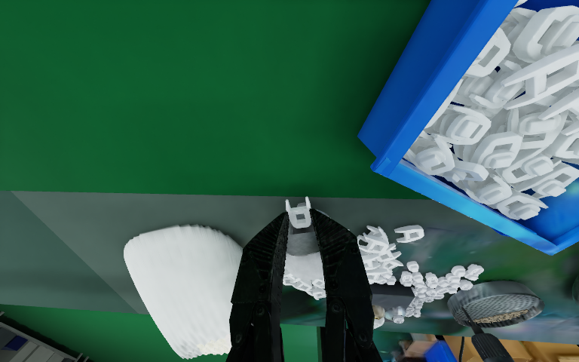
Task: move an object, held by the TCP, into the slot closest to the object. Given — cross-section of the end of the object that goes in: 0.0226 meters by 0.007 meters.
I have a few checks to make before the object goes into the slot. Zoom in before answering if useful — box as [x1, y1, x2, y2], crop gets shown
[260, 170, 360, 270]
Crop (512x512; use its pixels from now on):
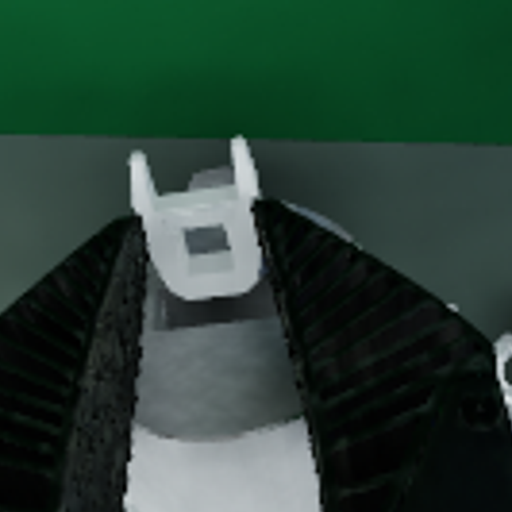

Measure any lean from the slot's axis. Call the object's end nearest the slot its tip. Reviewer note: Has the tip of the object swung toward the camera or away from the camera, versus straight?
The tip has swung 9.1° toward the camera.

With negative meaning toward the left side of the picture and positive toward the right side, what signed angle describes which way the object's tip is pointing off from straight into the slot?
-2.4°

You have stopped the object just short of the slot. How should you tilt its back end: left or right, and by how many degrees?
Left, 2.4°

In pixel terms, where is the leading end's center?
[216, 287]

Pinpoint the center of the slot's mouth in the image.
[220, 301]

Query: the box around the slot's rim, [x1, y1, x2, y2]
[151, 271, 291, 332]

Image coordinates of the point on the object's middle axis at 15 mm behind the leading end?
[202, 221]

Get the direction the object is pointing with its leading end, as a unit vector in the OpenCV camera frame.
[0.21, 0.91, 0.36]

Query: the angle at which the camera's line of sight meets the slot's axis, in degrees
44.2°

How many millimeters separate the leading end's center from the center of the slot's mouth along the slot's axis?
2.3 mm

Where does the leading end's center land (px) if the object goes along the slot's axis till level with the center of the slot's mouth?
[219, 295]

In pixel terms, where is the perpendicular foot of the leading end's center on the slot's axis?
[218, 293]

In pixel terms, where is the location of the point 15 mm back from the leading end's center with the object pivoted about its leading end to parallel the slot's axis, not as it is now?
[200, 230]
